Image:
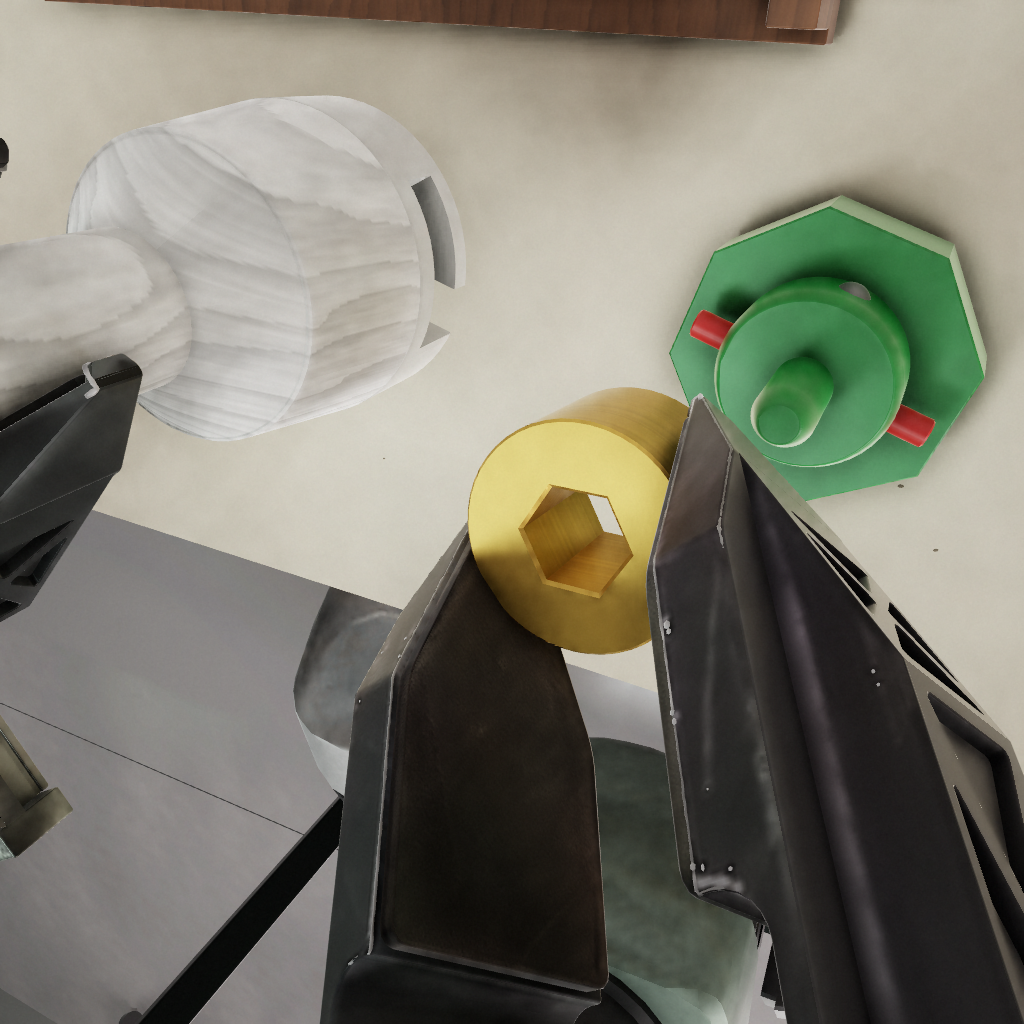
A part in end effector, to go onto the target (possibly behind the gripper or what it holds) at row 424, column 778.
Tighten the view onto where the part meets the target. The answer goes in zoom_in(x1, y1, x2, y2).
zoom_in(470, 270, 880, 680)
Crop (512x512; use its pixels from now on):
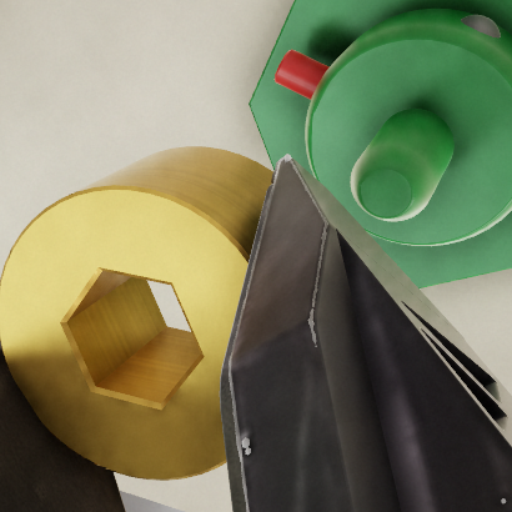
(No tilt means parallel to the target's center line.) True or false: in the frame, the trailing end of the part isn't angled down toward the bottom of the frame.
True
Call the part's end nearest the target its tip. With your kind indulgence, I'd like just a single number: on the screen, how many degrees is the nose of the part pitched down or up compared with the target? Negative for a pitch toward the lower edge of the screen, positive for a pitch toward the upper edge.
-7°
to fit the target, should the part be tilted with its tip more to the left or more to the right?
left
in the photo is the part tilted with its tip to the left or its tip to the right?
right
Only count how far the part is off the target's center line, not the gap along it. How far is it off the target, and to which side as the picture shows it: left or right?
12 mm to the left
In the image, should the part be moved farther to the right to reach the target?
Yes
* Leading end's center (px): (202, 280)
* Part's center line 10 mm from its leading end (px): (162, 313)
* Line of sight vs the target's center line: 23°
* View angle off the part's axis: 27°
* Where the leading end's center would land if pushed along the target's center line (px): (280, 188)
